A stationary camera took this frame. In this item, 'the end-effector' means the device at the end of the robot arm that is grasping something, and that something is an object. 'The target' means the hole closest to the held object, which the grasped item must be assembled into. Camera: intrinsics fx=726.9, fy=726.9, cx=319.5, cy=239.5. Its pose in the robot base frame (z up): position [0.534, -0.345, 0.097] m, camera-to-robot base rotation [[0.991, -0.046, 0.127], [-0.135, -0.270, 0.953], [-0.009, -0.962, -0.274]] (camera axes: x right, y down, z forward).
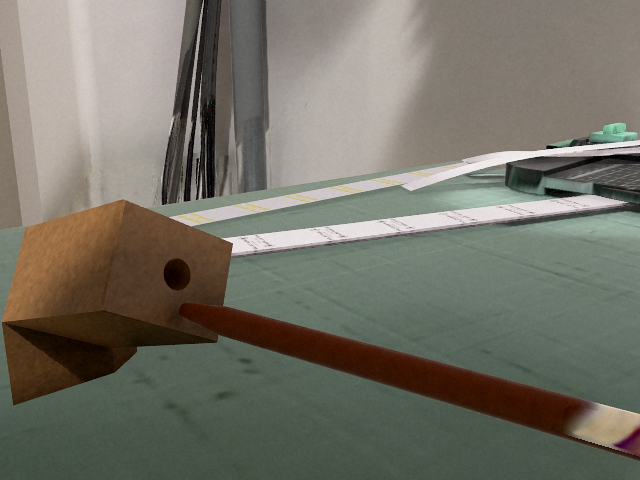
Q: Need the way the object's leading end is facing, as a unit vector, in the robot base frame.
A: [-0.73, 0.69, -0.02]
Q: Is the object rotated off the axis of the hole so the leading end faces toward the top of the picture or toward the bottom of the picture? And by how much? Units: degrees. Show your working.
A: Leading end at (184, 310)
50 mm back along its center line: (368, 360)
If it were straight, that would be at (350, 293)
The difference has a component of 70.9 px toward the bottom of the picture
At about 5.31 px/mm, that's 70.9 / 5.31 = 13.4 mm
Its rear end leans asin(13.4 / 50) = 16° that way, so its leading end points toward the top of the picture
Answer: Up, 16°
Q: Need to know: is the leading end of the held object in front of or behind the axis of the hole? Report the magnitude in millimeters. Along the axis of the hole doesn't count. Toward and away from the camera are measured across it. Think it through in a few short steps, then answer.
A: Leading end at (184, 310), hole at (177, 274)
Gap along the axis ≈ 2.3 mm
Pushed straight in, it lands at (178, 310)
Its miss has a component of 2.9 px toward the viewer
Scale that way ≈ 3.48 px/mm
Offset = 2.9 / 3.48 = 0.8 mm
Answer: In front, 0.8 mm
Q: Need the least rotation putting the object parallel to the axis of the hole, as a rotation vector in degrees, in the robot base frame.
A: [-11, -12, -3]
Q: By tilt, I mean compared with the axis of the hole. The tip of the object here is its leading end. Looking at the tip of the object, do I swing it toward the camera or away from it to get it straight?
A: Away
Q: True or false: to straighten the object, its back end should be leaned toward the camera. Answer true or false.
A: true
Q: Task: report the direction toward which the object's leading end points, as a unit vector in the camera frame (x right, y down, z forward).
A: [-0.81, -0.14, 0.57]
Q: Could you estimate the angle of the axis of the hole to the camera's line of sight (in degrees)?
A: 37°
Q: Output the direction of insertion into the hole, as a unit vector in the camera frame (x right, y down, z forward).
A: [-0.74, 0.13, 0.66]
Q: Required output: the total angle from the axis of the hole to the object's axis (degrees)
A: 17°
